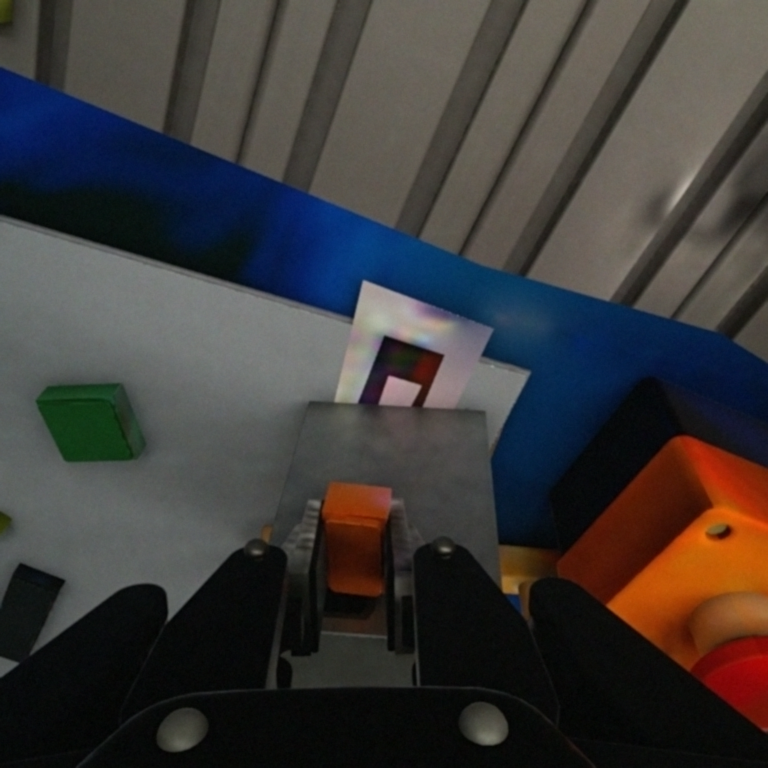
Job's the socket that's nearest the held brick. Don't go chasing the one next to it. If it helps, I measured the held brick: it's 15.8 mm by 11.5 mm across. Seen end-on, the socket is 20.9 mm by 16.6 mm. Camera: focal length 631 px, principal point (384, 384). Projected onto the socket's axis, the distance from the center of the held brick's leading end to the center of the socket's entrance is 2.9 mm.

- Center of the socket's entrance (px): (331, 585)
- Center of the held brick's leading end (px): (358, 578)
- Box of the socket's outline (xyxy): [288, 559, 371, 614]
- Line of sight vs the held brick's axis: 34°
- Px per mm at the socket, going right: 3.6
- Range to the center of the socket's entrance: 18.5 cm
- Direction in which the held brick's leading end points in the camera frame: [-0.01, 0.78, 0.62]
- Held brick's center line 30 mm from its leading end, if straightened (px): (357, 500)
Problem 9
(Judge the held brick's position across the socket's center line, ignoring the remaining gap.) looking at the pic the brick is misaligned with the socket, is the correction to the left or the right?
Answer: to the left
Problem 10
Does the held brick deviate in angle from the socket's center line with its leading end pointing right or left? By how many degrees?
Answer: Right, 1°
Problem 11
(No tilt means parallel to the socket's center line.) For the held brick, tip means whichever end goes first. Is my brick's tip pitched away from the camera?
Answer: Yes.
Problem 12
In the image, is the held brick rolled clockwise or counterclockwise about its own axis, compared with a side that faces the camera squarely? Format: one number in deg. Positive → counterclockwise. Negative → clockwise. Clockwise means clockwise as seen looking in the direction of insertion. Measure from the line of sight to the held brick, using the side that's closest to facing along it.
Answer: -11
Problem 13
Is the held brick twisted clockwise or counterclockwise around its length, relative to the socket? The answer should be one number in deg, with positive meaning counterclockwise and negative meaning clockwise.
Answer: -3
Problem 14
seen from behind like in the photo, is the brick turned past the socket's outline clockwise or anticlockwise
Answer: clockwise
